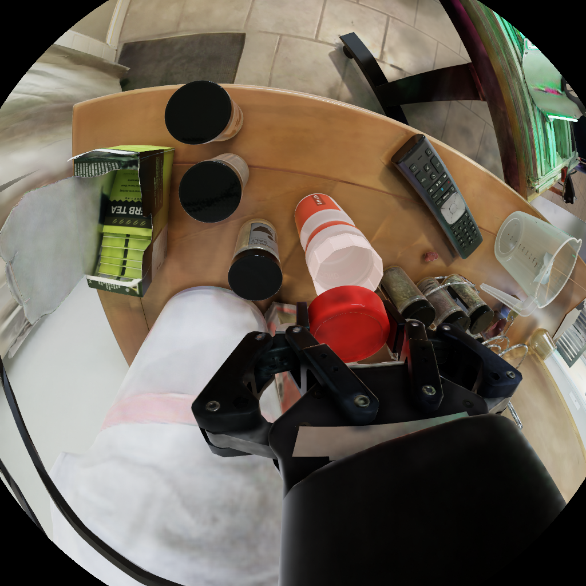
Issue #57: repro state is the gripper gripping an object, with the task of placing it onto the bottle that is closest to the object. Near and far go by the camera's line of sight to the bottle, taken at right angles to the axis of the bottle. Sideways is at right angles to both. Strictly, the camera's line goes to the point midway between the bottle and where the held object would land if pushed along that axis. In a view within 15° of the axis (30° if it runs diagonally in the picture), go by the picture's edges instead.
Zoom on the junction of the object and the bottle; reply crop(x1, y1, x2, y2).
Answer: crop(240, 160, 450, 370)
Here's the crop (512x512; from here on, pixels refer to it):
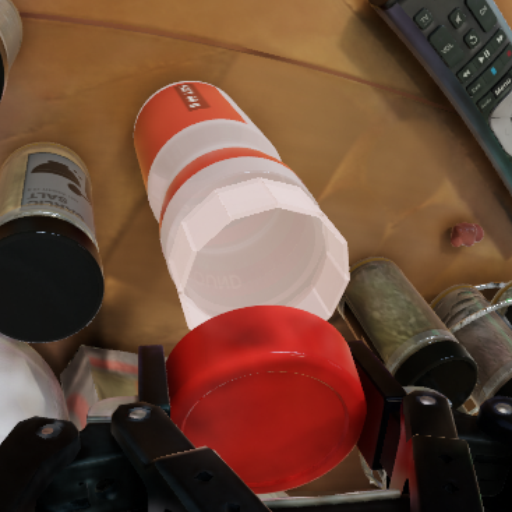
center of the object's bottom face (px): (258, 383)
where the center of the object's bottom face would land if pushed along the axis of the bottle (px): (249, 361)
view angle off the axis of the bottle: 38 deg

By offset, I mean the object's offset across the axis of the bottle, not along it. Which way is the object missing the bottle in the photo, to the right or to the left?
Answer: It's missing it to the left.

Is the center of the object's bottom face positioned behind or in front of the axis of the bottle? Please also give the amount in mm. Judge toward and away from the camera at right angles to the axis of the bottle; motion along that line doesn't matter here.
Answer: 22.9 mm behind

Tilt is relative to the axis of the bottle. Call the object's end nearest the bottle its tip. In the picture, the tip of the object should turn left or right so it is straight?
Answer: left
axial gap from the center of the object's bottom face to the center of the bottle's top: 9.5 mm
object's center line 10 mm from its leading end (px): (262, 409)
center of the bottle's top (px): (267, 285)

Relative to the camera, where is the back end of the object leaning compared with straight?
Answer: Toward the camera

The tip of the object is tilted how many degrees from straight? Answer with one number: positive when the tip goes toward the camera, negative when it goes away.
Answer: -4°
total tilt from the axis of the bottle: 9 deg
